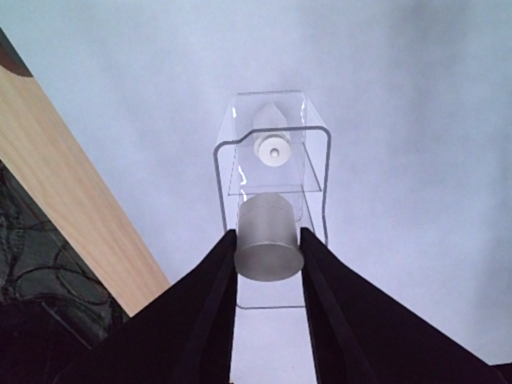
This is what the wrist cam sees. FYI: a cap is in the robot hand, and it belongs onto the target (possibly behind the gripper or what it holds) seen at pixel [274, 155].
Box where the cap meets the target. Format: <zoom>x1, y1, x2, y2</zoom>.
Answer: <zoom>170, 100, 350, 280</zoom>
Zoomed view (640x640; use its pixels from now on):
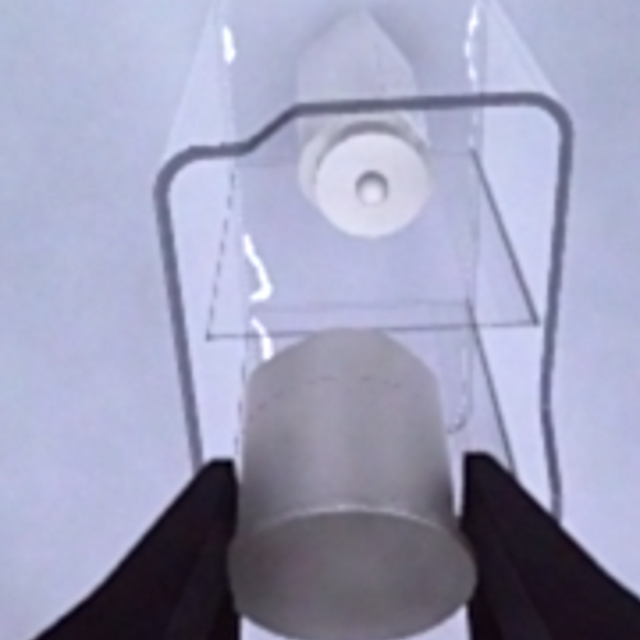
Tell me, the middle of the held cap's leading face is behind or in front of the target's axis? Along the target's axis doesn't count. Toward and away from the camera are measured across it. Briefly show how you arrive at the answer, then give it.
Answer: Leading end at [343, 397], target at [372, 196]
Gap along the axis ≈ 54.7 mm
Pushed straight on, it lands at [334, 206]
Its miss has a component of 7.1 px away from the viewer
Scale that way ≈ 5.44 px/mm
Offset = 7.1 / 5.44 = 1.3 mm
Answer: Behind
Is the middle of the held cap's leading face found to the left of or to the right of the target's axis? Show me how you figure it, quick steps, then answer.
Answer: Leading end at [343, 397], target at [372, 196]
Gap along the axis ≈ 54.7 mm
Pushed straight on, it lands at [334, 206]
Its miss has a component of 39.1 px to the left
Scale that way ≈ 5.97 px/mm
Offset = 39.1 / 5.97 = 6.5 mm
Answer: Left
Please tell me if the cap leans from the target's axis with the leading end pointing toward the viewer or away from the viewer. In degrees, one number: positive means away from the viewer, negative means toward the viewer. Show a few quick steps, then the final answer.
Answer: If it were straight, the cap would be seen about 36° from end-on
It's seen about 48° from end-on
Its rear end leans 48 - 36 = 12° away from the viewer, so its leading end points toward the viewer
Answer: -12
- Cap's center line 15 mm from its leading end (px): [346, 497]
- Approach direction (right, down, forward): [0.00, -0.53, 0.85]
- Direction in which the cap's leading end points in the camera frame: [0.00, -0.70, 0.72]
